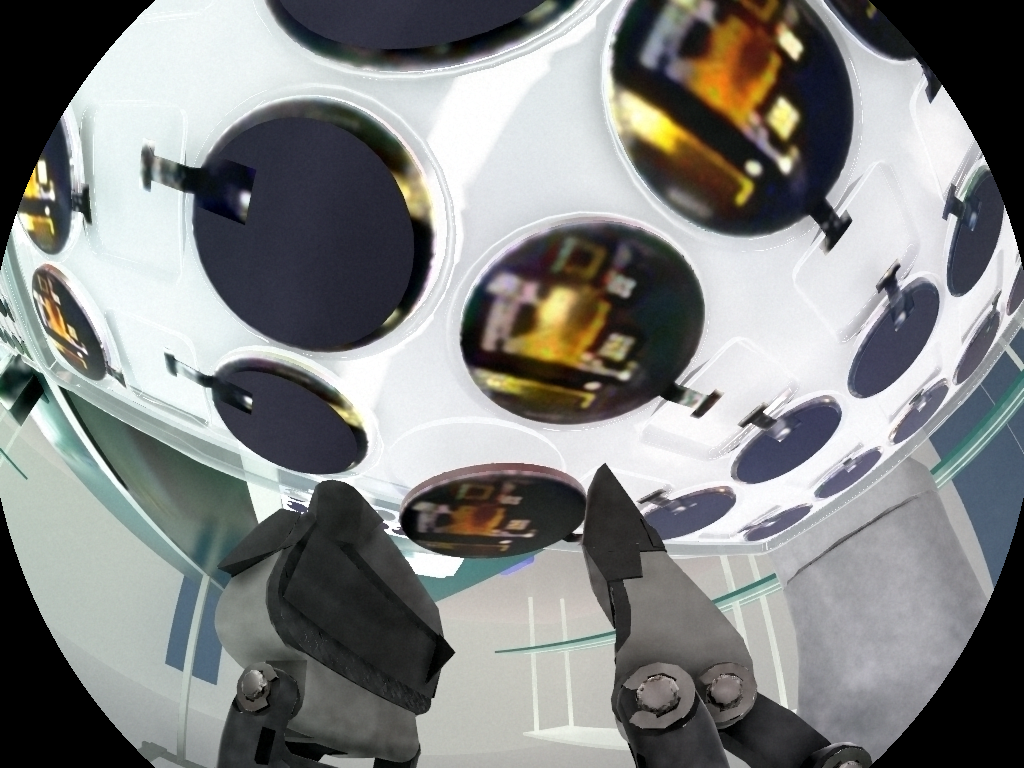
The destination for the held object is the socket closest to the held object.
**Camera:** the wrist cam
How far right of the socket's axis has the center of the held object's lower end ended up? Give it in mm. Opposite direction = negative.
5.1
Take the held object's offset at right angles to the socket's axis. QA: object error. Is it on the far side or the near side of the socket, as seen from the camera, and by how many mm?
Near side, 3.9 mm
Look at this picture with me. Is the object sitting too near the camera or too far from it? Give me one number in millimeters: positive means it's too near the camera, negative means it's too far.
+3.9 mm
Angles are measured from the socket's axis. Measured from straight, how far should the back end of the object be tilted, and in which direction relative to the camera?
3°, away from the camera
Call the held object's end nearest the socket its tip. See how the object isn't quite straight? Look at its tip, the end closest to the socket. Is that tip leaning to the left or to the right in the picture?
Left
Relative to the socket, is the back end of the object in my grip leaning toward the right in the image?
Yes
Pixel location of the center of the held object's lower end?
(494, 514)
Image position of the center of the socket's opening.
(474, 479)
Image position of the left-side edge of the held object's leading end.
(401, 517)
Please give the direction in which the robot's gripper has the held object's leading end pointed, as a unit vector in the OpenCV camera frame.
[-0.12, -0.66, 0.74]
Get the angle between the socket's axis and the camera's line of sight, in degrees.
60
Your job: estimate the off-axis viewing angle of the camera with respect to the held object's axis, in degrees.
63
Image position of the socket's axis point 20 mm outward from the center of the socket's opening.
(472, 549)
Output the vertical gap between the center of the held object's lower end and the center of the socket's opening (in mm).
12.2
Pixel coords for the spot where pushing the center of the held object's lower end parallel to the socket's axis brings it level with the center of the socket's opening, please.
(494, 473)
